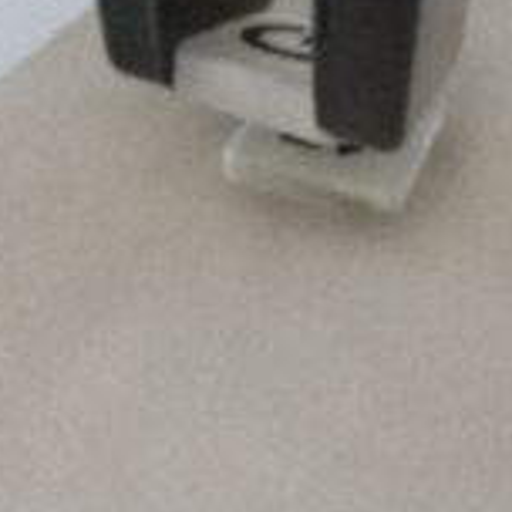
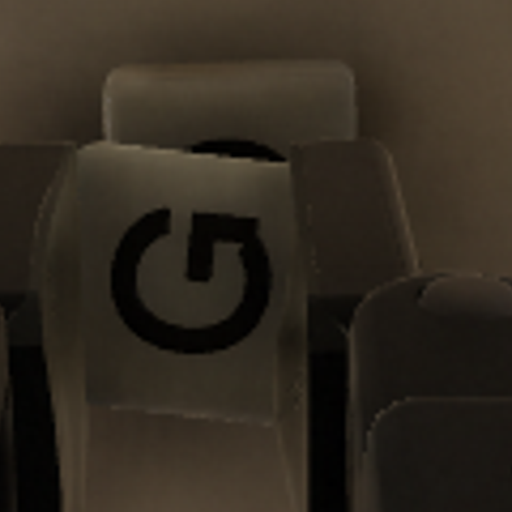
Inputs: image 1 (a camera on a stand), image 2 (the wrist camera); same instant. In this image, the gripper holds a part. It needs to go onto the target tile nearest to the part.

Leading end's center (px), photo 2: (192, 281)
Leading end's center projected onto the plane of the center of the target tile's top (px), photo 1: (296, 137)
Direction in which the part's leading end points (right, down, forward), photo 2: [0.00, -0.14, 0.99]
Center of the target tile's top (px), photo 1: (338, 119)
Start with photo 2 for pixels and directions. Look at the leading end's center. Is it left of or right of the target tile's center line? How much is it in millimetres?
Left, 2.6 mm
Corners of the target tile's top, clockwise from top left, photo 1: (295, 54), (449, 89), (392, 199), (215, 152)
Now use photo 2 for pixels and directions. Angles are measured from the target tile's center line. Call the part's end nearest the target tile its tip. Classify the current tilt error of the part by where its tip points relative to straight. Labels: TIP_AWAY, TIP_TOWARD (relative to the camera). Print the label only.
TIP_AWAY
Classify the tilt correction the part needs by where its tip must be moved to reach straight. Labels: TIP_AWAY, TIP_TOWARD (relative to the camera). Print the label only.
TIP_TOWARD
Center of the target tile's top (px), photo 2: (231, 197)
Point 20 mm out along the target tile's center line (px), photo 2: (228, 304)
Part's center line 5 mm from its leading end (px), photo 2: (191, 287)
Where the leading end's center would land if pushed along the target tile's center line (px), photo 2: (195, 252)
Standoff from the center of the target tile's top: 5.9 mm
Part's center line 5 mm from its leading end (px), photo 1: (298, 44)
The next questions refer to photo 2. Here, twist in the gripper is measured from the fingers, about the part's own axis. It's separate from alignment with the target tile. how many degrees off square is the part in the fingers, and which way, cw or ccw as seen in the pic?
7.6° cw
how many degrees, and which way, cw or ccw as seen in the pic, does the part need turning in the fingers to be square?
7.6° ccw
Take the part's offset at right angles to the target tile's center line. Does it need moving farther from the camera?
No.
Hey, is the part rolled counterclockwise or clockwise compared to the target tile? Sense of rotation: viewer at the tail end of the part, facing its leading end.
Clockwise
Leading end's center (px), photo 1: (292, 92)
